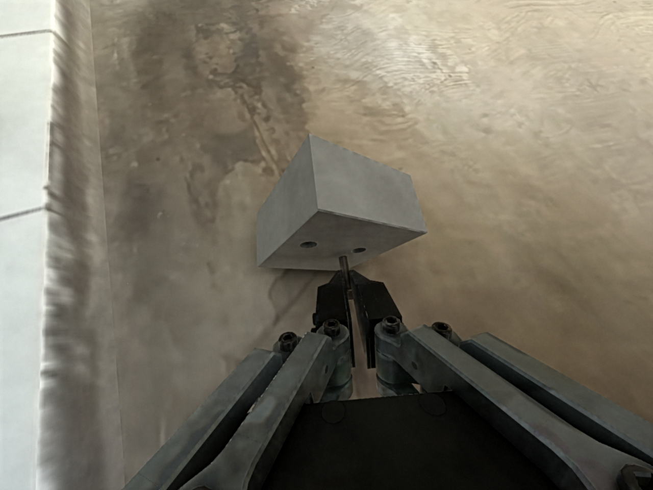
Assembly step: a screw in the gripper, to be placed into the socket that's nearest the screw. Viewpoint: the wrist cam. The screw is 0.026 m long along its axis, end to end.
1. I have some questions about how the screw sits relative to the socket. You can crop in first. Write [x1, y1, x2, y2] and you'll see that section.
[300, 230, 400, 330]
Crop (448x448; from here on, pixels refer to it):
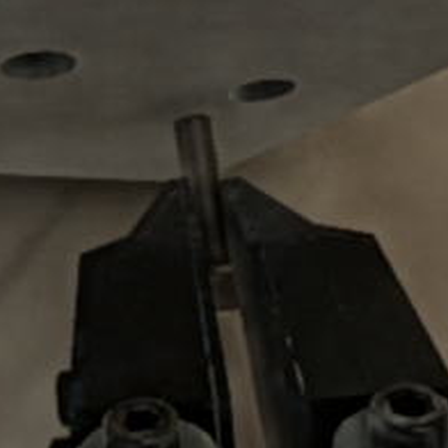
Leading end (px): (192, 119)
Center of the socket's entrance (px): (262, 90)
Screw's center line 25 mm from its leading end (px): (219, 303)
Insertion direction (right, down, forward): [-0.12, -0.93, 0.35]
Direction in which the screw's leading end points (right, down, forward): [-0.12, -0.93, 0.34]
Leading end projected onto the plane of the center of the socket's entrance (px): (190, 106)

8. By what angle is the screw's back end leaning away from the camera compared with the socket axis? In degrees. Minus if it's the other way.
1

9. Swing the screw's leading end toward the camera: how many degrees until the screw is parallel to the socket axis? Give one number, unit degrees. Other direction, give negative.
-1

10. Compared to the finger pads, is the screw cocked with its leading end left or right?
Left

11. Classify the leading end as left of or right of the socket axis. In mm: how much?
Left, 10.0 mm

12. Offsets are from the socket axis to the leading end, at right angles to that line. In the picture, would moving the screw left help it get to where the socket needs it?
No

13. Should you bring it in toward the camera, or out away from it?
In toward the camera
